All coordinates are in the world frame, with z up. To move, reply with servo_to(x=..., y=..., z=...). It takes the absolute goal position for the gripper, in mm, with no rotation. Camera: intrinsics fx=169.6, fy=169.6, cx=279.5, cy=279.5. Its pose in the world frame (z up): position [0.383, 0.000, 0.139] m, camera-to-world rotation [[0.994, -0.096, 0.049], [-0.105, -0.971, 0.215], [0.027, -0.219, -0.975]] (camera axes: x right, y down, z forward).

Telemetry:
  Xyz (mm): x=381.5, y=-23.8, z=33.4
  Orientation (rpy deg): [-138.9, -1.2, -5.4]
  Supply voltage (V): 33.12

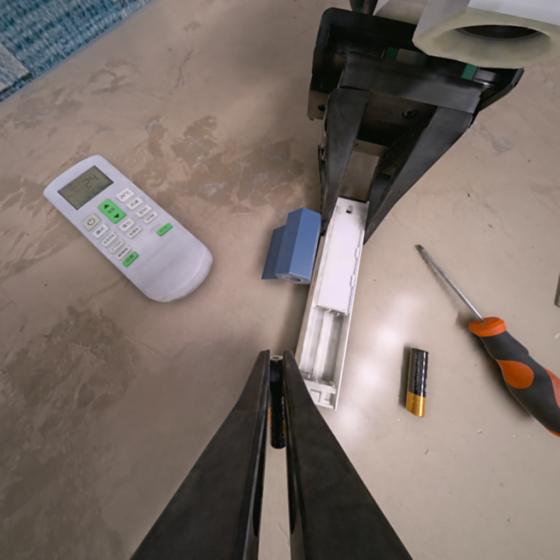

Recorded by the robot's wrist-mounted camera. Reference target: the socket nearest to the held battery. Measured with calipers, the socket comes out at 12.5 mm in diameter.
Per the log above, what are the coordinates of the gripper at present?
x=381.5, y=-23.8, z=33.4
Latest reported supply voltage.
33.12 V
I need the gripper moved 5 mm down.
servo_to(x=381.5, y=-23.8, z=28.4)
